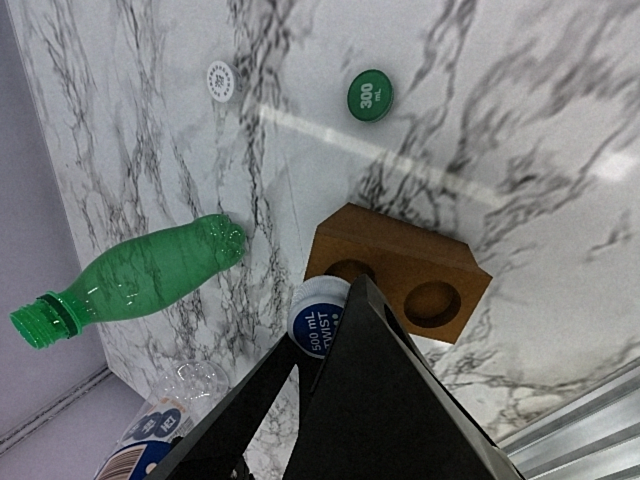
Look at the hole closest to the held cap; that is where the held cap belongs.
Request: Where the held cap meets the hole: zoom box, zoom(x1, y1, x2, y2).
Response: zoom(260, 220, 410, 370)
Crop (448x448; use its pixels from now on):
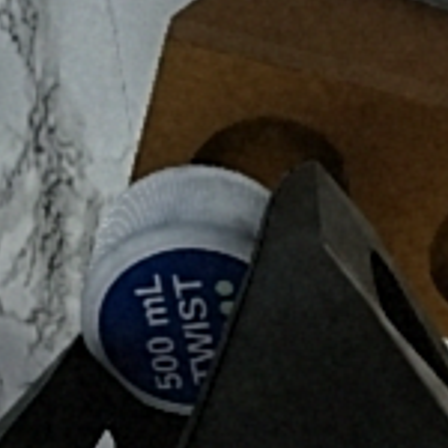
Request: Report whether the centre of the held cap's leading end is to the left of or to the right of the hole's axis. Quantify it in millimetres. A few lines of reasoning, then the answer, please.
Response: Leading end at x=198, y=256, hole at x=266, y=193
Gap along the axis ≈ 30.4 mm
Pushed straight in, it lands at x=204, y=161
Its miss has a component of 60.6 px to the left
Scale that way ≈ 5.21 px/mm
Offset = 60.6 / 5.21 = 11.6 mm
So: left, 11.6 mm
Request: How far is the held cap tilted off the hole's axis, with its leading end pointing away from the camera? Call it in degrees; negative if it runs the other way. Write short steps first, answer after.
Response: Leading end at x=198, y=256
10 mm back along its center line: x=195, y=302
If it were straight, that would be at x=195, y=301
The difference has a component of 0.4 px further from the camera
At about 6.22 px/mm, that's 0.4 / 6.22 = 0.1 mm
Its rear end leans asin(0.1 / 10) = 1° that way, so its leading end points nearer to the camera
So: -1
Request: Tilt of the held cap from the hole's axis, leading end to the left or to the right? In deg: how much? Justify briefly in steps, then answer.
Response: Leading end at x=198, y=256
10 mm back along its center line: x=195, y=302
If it were straight, that would be at x=195, y=301
The difference has a component of 0.1 px to the right
At about 7.46 px/mm, that's 0.1 / 7.46 = 0.0 mm
Its rear end leans asin(0.0 / 10) = 0° that way
So: 0°
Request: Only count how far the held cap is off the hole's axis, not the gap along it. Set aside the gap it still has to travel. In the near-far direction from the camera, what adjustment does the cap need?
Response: Move it farther from the camera.
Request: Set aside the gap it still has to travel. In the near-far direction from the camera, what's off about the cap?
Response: It's too near the camera.
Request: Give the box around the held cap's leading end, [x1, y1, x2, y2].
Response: [96, 165, 301, 339]
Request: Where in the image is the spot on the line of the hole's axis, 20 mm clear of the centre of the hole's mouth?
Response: x=273, y=255
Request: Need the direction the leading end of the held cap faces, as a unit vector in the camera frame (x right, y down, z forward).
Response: [0.06, -0.33, 0.94]
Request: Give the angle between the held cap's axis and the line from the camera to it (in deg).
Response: 36°
